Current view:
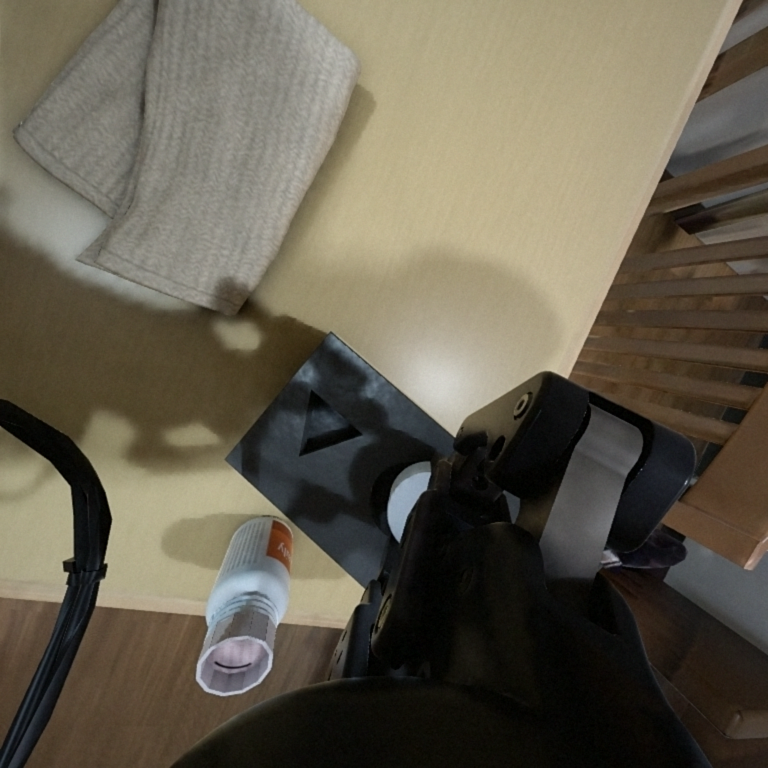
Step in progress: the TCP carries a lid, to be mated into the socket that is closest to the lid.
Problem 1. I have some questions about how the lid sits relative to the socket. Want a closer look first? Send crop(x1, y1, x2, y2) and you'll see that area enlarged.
crop(310, 410, 510, 610)
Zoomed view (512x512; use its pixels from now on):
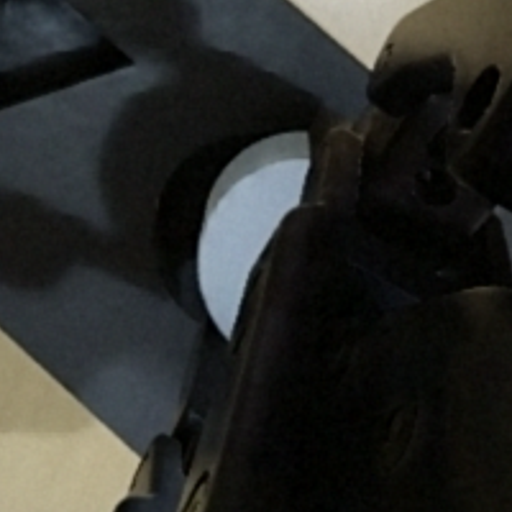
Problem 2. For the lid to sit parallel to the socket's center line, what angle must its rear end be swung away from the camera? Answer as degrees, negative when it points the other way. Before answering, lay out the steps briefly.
Leading end at x=306, y=232
10 mm back along its center line: x=308, y=254
If it were straight, that would be at x=310, y=253
The difference has a component of 0.3 px away from the camera
At about 4.93 px/mm, that's 0.3 / 4.93 = 0.1 mm
Its rear end leans asin(0.1 / 10) = 1° that way, so its leading end points towards the camera
So: -1
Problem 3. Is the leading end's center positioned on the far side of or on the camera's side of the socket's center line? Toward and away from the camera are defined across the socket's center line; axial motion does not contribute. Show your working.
Leading end at x=306, y=232, socket at x=256, y=238
Gap along the axis ≈ 6.7 mm
Pushed straight in, it lands at x=303, y=220
Its miss has a component of 15.0 px towards the camera
Scale that way ≈ 4.42 px/mm
Offset = 15.0 / 4.42 = 3.4 mm
So: Camera's side
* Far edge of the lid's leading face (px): x=316, y=334
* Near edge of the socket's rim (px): x=245, y=133
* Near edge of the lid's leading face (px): x=295, y=131
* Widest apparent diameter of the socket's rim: 215 px
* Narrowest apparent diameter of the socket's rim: 206 px
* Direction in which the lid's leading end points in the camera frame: [0.12, -0.02, 0.99]
